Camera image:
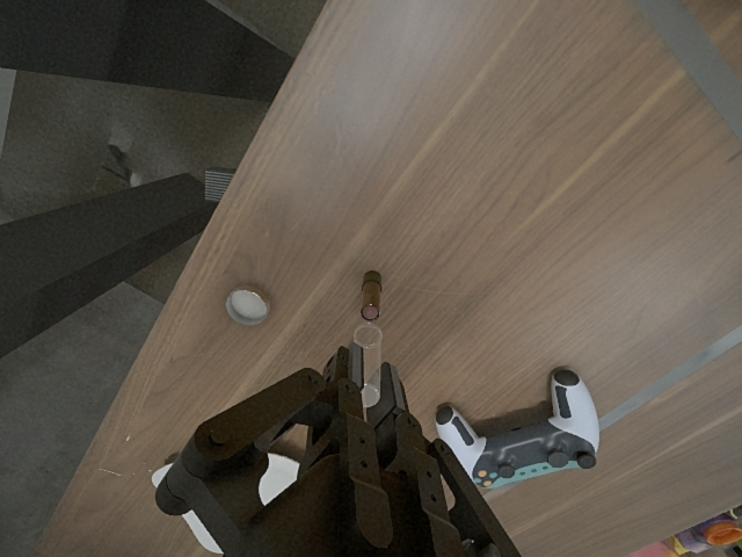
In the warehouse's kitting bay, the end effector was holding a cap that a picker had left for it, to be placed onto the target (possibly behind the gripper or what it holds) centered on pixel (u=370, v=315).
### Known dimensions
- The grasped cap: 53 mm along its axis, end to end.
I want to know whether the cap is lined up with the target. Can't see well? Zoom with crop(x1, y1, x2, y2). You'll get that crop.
crop(320, 260, 440, 380)
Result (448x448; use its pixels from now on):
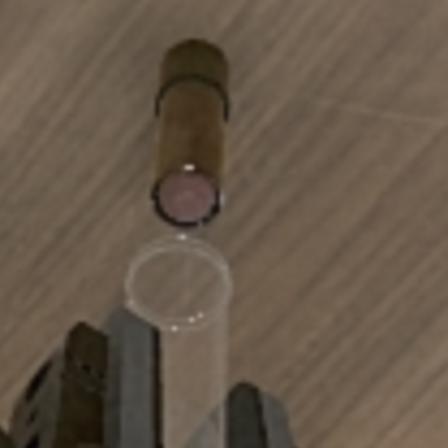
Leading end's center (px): (179, 278)
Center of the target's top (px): (185, 207)
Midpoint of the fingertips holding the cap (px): (164, 423)
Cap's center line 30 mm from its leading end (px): (169, 396)
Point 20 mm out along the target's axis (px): (181, 265)
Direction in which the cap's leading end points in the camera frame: [0.04, -0.45, 0.89]
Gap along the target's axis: 33.8 mm
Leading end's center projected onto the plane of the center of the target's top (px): (186, 177)
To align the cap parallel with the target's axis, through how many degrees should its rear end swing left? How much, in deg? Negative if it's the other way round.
-0.4
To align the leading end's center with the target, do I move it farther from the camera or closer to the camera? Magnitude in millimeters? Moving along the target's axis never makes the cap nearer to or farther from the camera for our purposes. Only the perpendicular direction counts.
Farther, 7.0 mm
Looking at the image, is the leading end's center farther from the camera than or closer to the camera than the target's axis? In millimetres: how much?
Closer, 7.0 mm
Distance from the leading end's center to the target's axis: 7.0 mm
